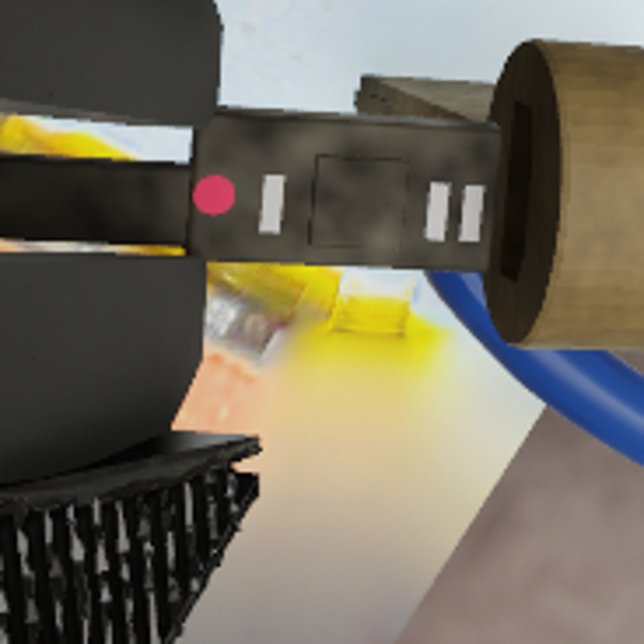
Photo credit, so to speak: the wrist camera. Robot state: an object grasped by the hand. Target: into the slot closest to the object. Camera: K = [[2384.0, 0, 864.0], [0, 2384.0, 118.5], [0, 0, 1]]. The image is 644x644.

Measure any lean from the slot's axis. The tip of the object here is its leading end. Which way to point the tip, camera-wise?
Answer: Away from the camera.
